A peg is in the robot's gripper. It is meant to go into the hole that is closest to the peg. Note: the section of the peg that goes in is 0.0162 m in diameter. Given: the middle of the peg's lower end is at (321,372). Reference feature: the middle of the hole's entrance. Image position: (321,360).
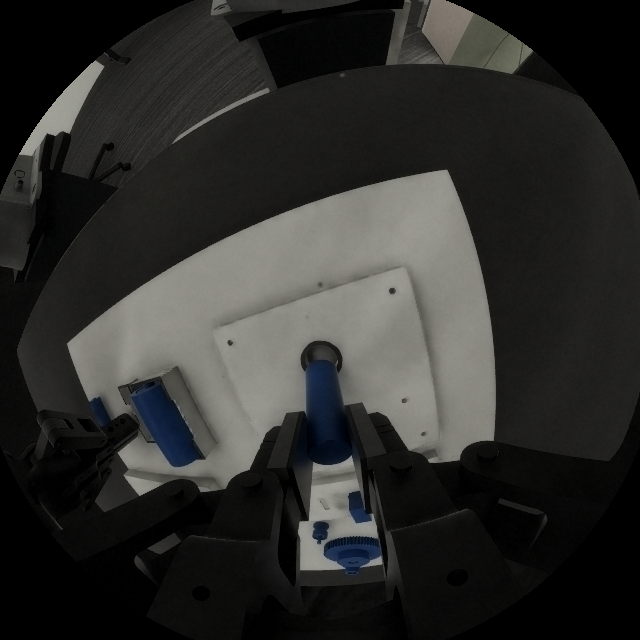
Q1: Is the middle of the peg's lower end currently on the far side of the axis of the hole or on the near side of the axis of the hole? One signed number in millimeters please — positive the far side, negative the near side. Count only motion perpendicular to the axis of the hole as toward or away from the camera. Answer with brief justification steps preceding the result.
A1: Leading end at (321,372), hole at (321,360)
Gap along the axis ≈ 4.3 mm
Pushed straight in, it lands at (321,369)
Its miss has a component of 7.9 px to the far side
Scale that way ≈ 1.77 px/mm
Offset = 7.9 / 1.77 = 4.5 mm
Answer: 4.5
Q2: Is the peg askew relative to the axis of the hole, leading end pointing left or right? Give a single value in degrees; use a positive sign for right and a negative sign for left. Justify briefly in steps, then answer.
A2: Leading end at (321,372)
30 mm back along its center line: (326,415)
If it were straight, that would be at (314,401)
The difference has a component of 14.5 px right
At about 2.51 px/mm, that's 14.5 / 2.51 = 5.8 mm
Its tail end leans asin(5.8 / 30) = 11° that way, so its leading end points left
Answer: -11
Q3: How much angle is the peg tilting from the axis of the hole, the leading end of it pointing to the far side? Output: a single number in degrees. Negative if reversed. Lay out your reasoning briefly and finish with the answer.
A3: Leading end at (321,372)
30 mm back along its center line: (326,415)
If it were straight, that would be at (314,401)
The difference has a component of 12.3 px to the far side
At about 2.08 px/mm, that's 12.3 / 2.08 = 5.9 mm
Its tail end leans asin(5.9 / 30) = 11° that way, so its leading end points to the near side
Answer: -11
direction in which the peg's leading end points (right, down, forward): [-0.06, -0.41, 0.91]
